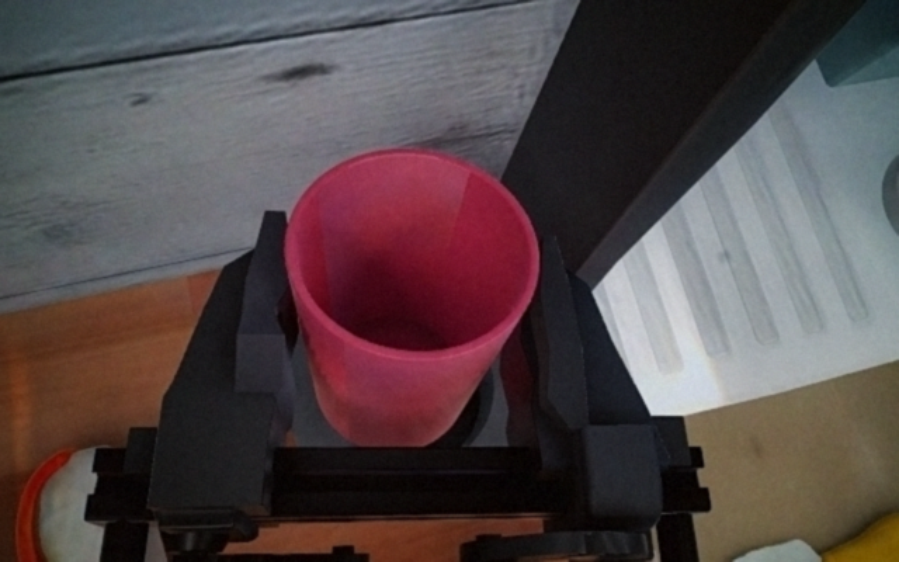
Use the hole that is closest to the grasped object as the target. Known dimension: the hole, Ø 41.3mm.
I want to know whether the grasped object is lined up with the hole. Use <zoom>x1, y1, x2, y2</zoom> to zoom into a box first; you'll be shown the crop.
<zoom>260, 172, 650, 562</zoom>
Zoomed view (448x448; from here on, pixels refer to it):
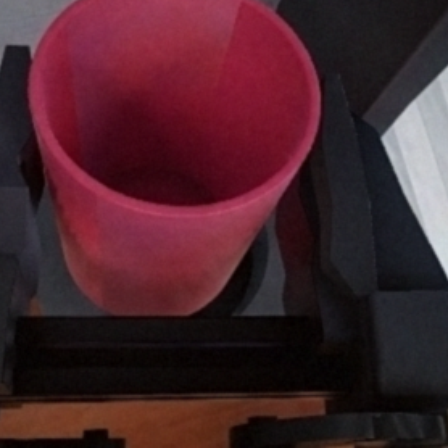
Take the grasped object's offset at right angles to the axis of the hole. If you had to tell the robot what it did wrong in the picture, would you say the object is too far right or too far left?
I'd say it's too far left.
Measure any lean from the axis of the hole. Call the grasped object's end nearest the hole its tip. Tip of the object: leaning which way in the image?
Left
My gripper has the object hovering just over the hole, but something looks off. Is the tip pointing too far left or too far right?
Too far left.
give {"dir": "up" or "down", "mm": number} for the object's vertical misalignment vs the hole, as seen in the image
{"dir": "down", "mm": 2.4}
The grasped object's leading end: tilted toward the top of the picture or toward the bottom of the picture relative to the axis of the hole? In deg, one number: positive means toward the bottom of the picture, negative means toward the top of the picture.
16
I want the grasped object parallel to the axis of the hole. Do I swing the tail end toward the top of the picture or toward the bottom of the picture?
down
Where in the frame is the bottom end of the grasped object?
(151,240)
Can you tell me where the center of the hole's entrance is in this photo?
(178,245)
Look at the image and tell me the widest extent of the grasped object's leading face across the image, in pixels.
173 px
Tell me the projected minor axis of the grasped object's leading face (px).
159 px
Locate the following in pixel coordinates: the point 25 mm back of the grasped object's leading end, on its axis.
(161,181)
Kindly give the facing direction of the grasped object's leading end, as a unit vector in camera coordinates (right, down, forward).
[-0.14, 0.52, 0.84]
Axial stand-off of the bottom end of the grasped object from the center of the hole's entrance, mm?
Unclear when looking along the axis: probably 20 to 40 mm. A side view would settle it.
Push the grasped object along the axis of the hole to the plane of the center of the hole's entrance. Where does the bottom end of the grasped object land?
(147,255)
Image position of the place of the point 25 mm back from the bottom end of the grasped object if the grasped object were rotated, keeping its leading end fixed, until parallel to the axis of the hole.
(156,220)
